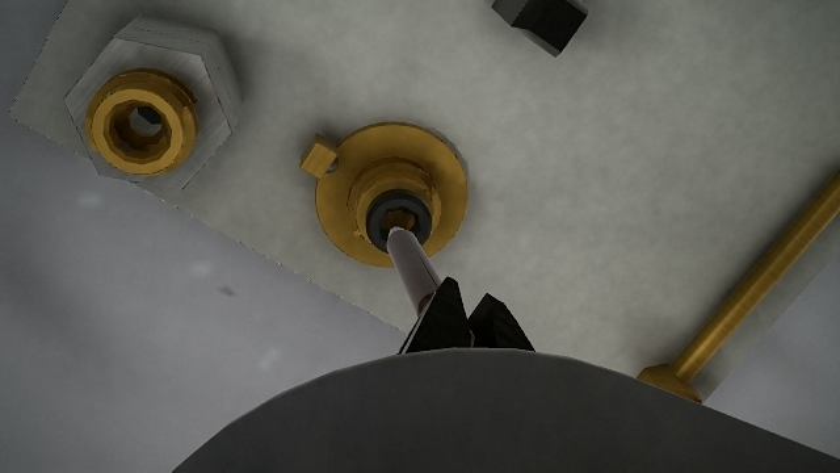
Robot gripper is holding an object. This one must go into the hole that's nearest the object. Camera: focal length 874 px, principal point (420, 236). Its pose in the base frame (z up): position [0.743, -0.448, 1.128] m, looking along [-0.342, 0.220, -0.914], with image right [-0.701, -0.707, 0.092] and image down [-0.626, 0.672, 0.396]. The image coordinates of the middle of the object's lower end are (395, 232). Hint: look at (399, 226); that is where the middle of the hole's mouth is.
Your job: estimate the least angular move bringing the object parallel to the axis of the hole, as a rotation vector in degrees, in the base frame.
[-8, -2, 0]
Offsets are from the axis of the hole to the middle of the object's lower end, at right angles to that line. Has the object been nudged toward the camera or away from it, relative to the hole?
Toward it
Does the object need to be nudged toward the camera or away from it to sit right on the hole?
Away from it
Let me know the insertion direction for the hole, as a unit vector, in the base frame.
[0.00, 0.00, -1.00]
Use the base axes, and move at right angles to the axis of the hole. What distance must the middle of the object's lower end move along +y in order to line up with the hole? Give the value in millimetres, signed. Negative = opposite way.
0
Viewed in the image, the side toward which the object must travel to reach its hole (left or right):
Right
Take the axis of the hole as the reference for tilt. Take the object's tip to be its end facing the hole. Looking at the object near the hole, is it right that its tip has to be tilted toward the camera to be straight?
Yes
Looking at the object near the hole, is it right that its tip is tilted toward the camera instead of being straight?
No
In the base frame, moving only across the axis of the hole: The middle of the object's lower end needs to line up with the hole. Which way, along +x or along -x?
-x
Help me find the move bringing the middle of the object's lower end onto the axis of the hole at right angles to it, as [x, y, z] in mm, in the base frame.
[-1.5, -0.3, 0.0]
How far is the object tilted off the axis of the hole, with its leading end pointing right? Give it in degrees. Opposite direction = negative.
-5
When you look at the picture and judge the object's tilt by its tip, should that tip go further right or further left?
The tip should go further right.
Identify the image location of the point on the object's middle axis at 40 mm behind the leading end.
(421, 281)
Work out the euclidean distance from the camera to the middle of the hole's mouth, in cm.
23.4 cm
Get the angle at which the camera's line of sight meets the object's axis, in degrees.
17°
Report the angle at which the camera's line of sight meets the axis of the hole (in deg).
23°
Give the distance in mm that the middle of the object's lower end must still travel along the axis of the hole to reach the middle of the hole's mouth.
6 mm
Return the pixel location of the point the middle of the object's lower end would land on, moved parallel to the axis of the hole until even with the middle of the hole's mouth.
(394, 223)
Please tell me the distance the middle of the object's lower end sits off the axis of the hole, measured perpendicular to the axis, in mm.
2 mm
